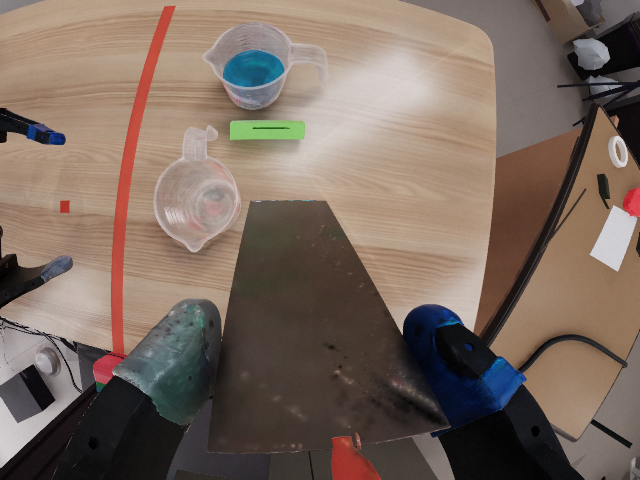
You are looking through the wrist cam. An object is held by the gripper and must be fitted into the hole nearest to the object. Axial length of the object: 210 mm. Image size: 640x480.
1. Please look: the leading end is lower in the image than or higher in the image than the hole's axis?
lower
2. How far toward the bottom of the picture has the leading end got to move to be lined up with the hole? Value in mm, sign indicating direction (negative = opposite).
-15.3
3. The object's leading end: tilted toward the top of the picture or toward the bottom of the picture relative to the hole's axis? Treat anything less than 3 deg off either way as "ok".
down
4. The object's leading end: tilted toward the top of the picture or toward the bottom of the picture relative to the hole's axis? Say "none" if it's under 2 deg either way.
down
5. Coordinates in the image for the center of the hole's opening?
(271, 127)
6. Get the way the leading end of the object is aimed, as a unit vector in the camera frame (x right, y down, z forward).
[-0.16, -0.38, 0.91]
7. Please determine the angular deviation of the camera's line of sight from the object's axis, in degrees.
16
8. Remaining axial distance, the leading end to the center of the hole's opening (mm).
Hard to tell from nearly end-on: roughly 183 to 224 mm. A side view would help.
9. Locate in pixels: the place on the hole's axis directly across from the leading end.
(280, 175)
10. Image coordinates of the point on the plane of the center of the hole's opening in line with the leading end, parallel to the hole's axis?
(275, 140)
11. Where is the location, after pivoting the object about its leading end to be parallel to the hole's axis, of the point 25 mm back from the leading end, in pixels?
(291, 217)
